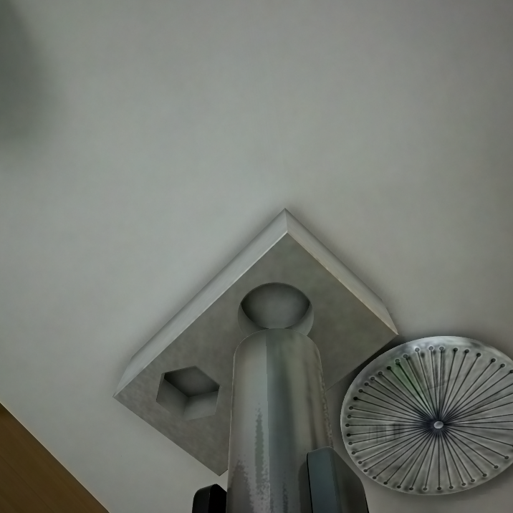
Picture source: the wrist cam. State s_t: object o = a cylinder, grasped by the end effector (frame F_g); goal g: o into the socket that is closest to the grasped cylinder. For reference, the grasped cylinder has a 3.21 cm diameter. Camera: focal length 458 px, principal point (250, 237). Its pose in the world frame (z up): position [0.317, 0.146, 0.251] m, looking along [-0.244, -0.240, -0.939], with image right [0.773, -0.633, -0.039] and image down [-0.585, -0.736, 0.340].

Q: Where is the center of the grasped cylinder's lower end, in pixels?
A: (276, 358)
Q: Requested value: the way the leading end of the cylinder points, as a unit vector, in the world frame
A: [0.12, 0.20, -0.97]
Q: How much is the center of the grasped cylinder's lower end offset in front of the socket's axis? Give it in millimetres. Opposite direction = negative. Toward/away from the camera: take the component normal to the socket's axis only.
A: 0.3
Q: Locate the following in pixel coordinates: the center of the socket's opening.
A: (275, 316)
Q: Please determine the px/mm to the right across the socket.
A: 2.3
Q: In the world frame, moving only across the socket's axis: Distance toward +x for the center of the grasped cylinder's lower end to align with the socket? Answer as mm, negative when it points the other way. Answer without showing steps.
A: -0.2
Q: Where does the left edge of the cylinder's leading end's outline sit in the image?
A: (233, 359)
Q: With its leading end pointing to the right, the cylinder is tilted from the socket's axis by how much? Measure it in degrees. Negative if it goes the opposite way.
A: -1
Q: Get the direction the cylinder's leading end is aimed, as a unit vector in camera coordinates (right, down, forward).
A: [0.01, -0.55, 0.84]
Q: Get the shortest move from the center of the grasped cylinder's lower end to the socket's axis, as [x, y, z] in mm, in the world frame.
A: [-0.2, -0.2, 0.0]
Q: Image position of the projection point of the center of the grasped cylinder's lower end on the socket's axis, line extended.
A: (276, 358)
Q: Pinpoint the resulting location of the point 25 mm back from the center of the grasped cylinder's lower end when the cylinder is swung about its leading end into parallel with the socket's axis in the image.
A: (277, 403)
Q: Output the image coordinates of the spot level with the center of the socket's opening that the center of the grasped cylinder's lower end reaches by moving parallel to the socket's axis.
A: (275, 316)
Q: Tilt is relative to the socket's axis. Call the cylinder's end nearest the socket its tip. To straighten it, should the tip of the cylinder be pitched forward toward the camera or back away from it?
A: The tip should be pitched back away from the camera.
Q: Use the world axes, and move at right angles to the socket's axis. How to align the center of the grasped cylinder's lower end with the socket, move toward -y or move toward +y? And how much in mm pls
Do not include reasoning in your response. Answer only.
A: 0.2 mm -y
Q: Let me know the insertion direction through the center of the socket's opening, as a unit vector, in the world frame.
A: [0.00, 0.00, -1.00]
